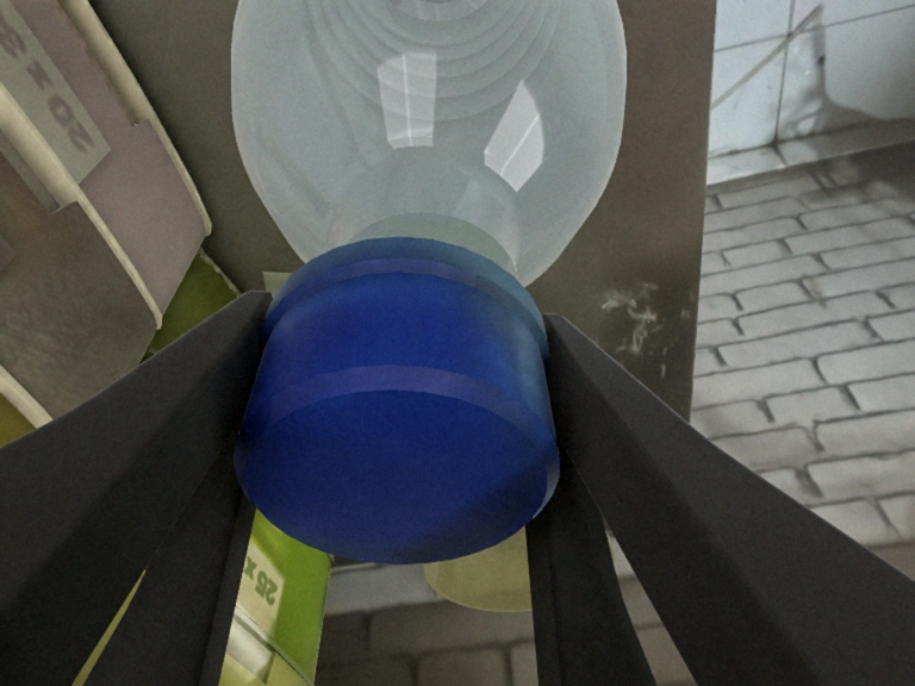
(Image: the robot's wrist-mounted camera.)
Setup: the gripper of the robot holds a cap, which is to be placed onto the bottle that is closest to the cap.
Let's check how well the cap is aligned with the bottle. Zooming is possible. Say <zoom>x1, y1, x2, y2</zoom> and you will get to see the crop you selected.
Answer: <zoom>70, 150, 560, 640</zoom>
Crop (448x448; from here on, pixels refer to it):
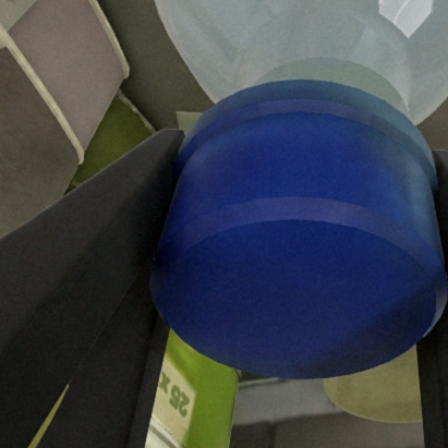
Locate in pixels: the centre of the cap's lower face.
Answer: (307, 188)
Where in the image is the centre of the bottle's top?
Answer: (324, 134)
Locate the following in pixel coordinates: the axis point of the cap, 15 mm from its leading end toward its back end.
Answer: (302, 276)
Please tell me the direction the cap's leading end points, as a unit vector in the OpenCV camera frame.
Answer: [-0.02, -0.68, 0.74]
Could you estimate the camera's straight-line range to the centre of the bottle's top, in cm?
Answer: 8.4 cm
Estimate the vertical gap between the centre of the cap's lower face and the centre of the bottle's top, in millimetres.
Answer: 10
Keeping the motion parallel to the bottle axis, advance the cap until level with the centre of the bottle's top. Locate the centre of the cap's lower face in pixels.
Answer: (310, 142)
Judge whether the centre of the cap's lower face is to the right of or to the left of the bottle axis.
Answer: Left
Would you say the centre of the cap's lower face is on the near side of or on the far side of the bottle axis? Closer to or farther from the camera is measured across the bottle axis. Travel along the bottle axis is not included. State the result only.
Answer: Far side
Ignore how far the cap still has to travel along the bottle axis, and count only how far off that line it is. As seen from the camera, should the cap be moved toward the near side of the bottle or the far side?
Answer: near
